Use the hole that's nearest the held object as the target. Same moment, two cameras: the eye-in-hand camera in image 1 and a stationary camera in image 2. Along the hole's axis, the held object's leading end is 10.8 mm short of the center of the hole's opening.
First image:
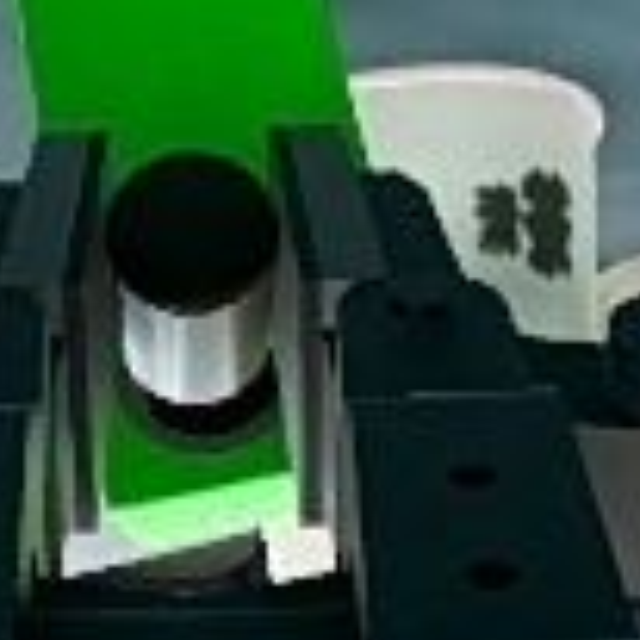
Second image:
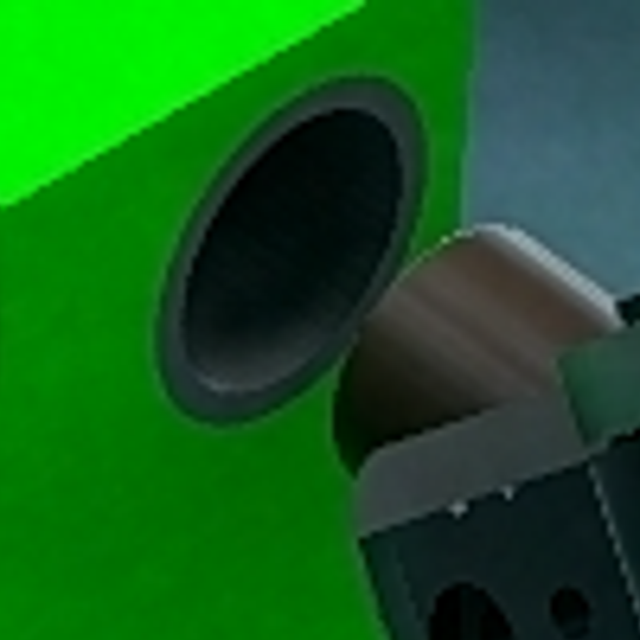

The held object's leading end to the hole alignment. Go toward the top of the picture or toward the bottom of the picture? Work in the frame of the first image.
down
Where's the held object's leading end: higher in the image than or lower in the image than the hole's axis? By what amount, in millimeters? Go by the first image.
1 mm higher
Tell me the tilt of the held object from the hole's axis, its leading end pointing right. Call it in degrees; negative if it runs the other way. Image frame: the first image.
-4.5
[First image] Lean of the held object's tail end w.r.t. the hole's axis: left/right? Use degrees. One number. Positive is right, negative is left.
4.5
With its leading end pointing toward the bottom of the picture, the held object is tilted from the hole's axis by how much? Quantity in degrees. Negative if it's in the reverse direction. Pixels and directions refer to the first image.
0.4
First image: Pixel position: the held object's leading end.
[195, 330]
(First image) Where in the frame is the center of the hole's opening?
[206, 362]
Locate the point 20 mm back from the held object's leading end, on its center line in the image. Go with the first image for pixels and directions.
[193, 275]
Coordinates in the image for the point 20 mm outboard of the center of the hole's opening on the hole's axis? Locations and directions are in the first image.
[189, 315]
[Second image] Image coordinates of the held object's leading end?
[440, 356]
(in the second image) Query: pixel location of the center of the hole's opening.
[292, 251]
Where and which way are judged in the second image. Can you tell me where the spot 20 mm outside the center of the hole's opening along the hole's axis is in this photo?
[569, 424]
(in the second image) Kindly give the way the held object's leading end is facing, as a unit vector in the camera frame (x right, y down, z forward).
[-0.68, -0.52, 0.51]
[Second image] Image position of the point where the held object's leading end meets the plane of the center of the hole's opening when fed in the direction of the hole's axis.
[292, 264]
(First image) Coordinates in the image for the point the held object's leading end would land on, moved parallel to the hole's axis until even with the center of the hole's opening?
[203, 354]
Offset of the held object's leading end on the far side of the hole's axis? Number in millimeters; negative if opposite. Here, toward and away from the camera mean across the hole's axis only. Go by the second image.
1
